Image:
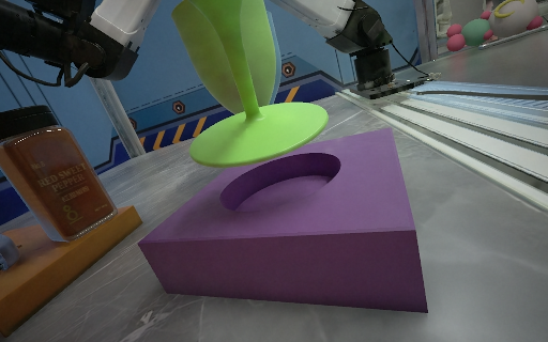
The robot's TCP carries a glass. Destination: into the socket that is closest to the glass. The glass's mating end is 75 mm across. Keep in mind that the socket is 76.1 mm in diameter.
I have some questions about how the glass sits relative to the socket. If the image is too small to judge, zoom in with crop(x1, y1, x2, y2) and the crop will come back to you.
crop(160, 0, 490, 330)
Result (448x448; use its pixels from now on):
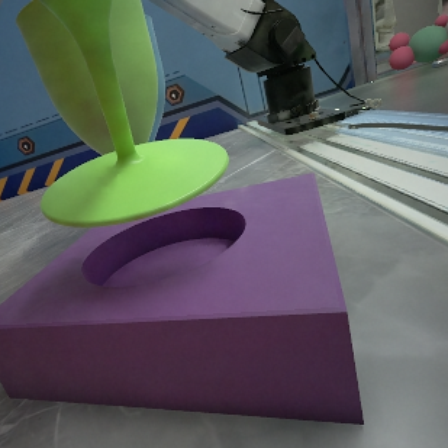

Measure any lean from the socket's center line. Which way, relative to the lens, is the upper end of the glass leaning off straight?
Toward the lens

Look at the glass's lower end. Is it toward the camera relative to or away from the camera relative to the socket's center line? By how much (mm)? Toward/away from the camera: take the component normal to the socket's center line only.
toward, 9.3 mm

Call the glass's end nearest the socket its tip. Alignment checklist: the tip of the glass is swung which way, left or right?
left

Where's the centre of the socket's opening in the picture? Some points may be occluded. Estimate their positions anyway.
x=161, y=240

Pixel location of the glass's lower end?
x=133, y=177

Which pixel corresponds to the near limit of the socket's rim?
x=174, y=275

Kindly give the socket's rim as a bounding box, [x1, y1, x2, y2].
[81, 207, 245, 286]

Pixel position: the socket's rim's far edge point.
x=153, y=218

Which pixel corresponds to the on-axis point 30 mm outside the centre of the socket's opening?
x=140, y=177

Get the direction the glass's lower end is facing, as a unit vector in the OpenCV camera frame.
[0.23, 0.84, 0.49]

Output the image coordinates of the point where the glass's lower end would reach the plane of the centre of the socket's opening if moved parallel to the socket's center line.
x=157, y=249

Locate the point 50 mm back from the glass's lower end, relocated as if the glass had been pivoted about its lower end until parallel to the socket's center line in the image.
x=87, y=42
